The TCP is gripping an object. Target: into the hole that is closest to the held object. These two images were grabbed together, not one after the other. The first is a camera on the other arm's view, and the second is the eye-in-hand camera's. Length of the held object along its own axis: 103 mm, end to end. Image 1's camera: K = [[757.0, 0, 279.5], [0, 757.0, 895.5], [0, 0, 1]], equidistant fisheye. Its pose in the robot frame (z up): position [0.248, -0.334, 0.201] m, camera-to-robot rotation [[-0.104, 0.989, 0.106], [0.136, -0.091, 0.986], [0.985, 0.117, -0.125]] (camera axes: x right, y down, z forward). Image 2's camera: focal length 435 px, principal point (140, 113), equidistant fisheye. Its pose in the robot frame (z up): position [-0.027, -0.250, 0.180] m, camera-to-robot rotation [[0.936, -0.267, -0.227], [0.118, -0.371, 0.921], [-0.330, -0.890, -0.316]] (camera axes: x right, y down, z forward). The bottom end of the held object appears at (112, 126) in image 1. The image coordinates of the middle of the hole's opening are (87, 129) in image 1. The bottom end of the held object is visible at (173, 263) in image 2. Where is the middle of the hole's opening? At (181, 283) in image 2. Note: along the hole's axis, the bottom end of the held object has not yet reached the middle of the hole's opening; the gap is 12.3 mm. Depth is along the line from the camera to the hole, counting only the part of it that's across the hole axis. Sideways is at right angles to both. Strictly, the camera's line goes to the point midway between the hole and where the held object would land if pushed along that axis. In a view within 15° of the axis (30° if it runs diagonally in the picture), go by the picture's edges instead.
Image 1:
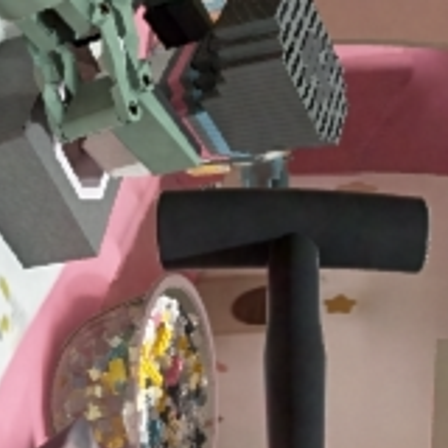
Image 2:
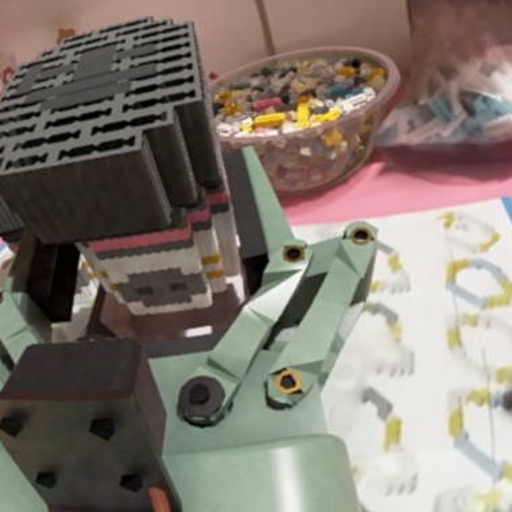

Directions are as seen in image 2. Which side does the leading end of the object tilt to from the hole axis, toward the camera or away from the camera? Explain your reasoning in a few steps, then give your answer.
Leading end at (173, 263)
50 mm back along its center line: (142, 185)
If it were straight, that would be at (135, 171)
The difference has a component of 12.9 px toward the camera
At about 1.15 px/mm, that's 12.9 / 1.15 = 11.2 mm
Its back end leans asin(11.2 / 50) = 13° that way, so its leading end points away from the camera
So: Away

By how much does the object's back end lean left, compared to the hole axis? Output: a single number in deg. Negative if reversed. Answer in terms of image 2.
0
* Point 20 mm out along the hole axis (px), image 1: (127, 123)
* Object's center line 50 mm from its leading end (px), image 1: (208, 101)
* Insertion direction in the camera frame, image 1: [-0.99, -0.12, 0.13]
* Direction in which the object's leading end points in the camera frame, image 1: [-0.92, -0.21, 0.32]
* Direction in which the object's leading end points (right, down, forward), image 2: [0.28, 0.81, 0.52]
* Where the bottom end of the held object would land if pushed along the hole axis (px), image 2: (180, 282)
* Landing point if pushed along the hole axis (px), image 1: (88, 130)

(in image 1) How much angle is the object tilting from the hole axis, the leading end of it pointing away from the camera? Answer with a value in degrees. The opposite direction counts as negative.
11

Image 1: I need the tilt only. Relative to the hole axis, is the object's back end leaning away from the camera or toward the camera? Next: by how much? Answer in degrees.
Toward, 11°
